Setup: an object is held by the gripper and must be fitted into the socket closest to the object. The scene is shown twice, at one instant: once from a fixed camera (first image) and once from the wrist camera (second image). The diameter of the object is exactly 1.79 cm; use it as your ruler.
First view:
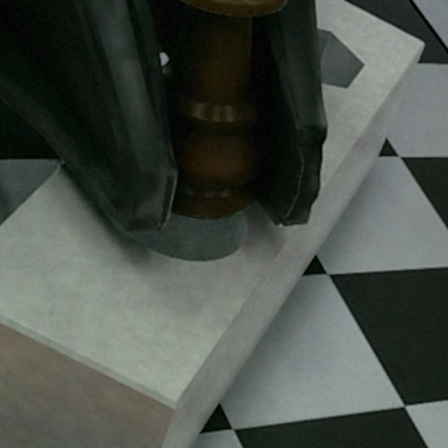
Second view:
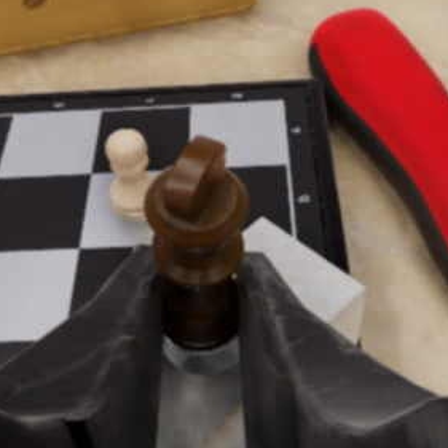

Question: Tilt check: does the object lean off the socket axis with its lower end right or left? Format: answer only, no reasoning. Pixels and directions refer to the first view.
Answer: Right

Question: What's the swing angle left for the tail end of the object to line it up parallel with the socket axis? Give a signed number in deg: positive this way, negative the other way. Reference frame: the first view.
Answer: -8

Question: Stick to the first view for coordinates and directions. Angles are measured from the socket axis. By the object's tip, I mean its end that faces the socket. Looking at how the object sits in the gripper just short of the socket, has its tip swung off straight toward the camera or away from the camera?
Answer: Its tip has swung 5° toward the camera.

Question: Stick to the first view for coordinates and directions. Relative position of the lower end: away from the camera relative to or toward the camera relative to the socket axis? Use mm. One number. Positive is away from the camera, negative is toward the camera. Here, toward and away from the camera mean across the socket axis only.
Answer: -0.1
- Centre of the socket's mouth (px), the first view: [179, 213]
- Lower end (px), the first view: [194, 186]
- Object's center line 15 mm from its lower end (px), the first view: [208, 88]
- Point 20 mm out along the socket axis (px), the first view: [214, 98]
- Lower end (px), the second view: [201, 319]
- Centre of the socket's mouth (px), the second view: [206, 334]
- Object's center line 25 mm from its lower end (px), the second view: [198, 261]
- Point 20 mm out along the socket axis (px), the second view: [198, 280]
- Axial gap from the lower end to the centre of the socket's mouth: 5.5 mm
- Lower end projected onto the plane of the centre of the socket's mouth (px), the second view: [203, 332]
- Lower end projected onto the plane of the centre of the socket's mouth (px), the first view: [185, 216]

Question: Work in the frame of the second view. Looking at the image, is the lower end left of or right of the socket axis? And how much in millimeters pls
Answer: Left, 0.6 mm

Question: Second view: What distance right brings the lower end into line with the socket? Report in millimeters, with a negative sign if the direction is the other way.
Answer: 0.6
